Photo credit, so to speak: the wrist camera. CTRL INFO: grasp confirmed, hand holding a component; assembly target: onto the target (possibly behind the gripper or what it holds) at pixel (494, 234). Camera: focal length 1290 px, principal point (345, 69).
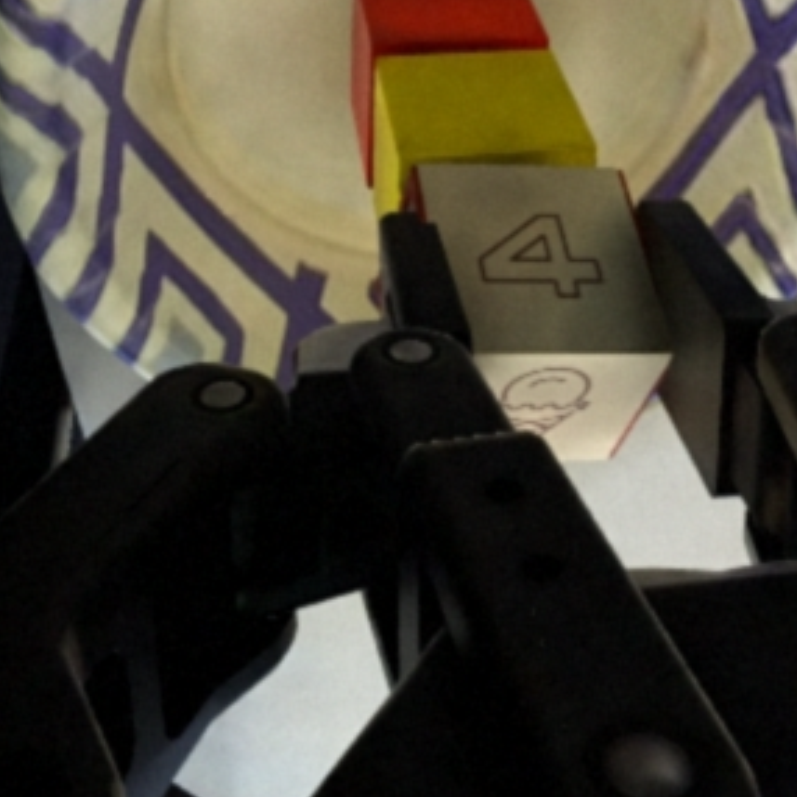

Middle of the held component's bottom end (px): (493, 226)
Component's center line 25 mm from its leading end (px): (527, 383)
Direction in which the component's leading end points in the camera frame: [-0.10, -0.73, 0.68]
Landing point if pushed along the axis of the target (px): (485, 202)
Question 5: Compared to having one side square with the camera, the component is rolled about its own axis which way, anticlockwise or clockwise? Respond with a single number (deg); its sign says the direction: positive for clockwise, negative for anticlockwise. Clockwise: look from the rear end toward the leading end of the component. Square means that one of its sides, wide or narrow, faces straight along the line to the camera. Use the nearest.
21
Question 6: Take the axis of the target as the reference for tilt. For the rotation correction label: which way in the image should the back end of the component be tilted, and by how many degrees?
Right, 4°
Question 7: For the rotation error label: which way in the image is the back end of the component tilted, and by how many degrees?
Left, 4°
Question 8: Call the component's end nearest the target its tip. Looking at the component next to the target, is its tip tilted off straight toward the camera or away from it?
Its tip is tilted off toward the camera.
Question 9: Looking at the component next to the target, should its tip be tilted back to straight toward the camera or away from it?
Its tip should be tilted back away from the camera.
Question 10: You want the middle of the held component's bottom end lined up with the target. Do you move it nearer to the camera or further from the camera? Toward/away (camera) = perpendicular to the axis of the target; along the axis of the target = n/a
Further
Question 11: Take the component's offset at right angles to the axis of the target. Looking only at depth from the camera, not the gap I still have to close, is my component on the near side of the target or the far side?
It's on the near side.
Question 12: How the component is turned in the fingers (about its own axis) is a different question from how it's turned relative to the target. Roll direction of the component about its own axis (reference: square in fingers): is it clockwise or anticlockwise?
Clockwise
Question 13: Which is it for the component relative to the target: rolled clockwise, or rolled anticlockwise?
Clockwise
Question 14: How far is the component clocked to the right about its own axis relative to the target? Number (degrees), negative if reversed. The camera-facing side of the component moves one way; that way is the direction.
8
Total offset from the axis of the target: 6.2 mm
